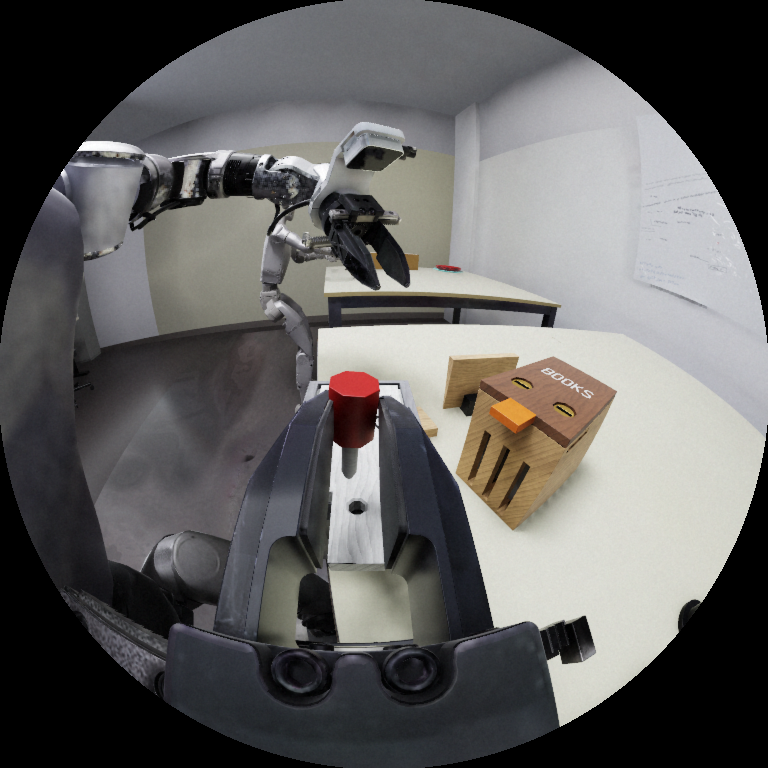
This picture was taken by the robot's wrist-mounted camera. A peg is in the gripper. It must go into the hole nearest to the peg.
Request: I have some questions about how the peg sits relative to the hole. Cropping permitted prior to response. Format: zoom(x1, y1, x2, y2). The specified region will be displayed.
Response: zoom(300, 400, 420, 520)
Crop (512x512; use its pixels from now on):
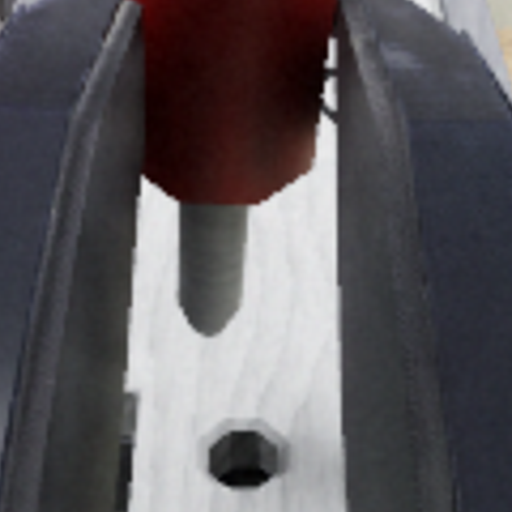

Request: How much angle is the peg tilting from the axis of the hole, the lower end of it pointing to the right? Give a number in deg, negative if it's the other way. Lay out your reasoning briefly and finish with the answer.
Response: Lower end at (208, 326)
30 mm back along its center line: (222, 73)
If it were straight, that would be at (188, 71)
The difference has a component of 33.6 px to the right
At about 13.06 px/mm, that's 33.6 / 13.06 = 2.6 mm
Its back end leans asin(2.6 / 30) = 5° that way, so its lower end points to the left
So: -5

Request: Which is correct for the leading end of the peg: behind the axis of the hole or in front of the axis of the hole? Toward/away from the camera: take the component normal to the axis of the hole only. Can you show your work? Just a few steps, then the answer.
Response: Lower end at (208, 326), hole at (242, 454)
Gap along the axis ≈ 15.7 mm
Pushed straight in, it lands at (216, 421)
Its miss has a component of 34.1 px away from the viewer
Scale that way ≈ 7.88 px/mm
Offset = 34.1 / 7.88 = 4.3 mm
So: behind

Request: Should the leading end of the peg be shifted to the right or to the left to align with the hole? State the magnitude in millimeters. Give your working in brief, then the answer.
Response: Lower end at (208, 326), hole at (242, 454)
Gap along the axis ≈ 15.7 mm
Pushed straight in, it lands at (216, 421)
Its miss has a component of 22.9 px to the left
Scale that way ≈ 9.84 px/mm
Offset = 22.9 / 9.84 = 2.3 mm
So: 2.3 mm right
